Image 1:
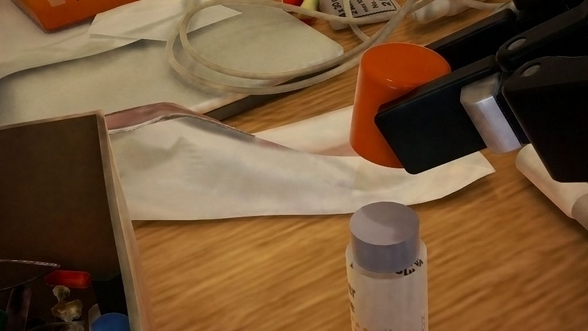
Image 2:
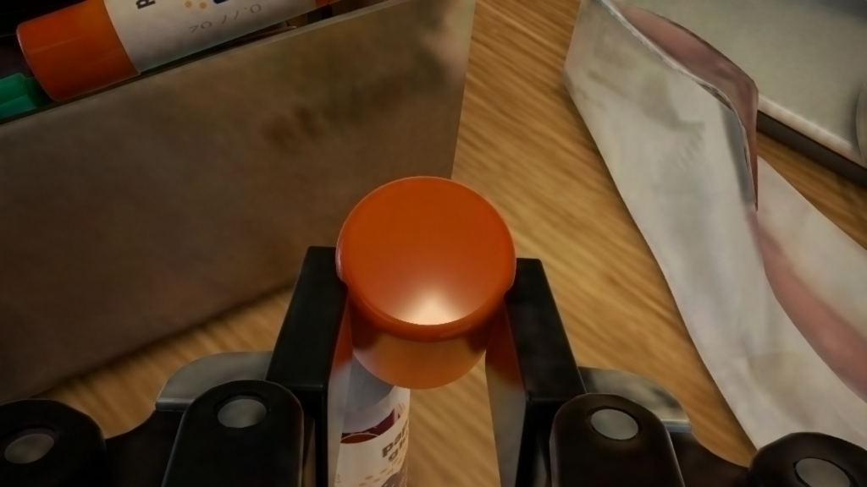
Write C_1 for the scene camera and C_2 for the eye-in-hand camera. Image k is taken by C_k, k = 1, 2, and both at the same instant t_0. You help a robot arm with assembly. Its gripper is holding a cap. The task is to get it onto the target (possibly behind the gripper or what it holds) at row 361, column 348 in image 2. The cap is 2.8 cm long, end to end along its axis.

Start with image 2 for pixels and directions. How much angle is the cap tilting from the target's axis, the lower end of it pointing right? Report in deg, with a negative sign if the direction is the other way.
-1
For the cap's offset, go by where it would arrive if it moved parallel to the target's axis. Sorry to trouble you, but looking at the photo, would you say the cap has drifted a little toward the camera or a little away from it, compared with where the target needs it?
toward
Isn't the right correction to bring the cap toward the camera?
No
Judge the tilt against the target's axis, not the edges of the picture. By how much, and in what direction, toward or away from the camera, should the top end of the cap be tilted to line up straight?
10° away from the camera
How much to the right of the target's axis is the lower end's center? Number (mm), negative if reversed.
13
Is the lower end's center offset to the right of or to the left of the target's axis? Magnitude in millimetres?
Right, 13 mm
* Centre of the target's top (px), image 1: (384, 222)
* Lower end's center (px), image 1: (392, 143)
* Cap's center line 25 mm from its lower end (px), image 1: (405, 71)
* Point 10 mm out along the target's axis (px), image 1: (382, 196)
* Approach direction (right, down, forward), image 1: [0.10, 0.82, 0.56]
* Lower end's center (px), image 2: (418, 315)
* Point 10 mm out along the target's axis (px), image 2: (345, 338)
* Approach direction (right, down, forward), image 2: [-0.05, 0.57, 0.82]
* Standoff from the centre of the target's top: 20 mm
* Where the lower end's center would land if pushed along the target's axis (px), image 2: (415, 365)
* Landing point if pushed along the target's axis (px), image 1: (394, 196)
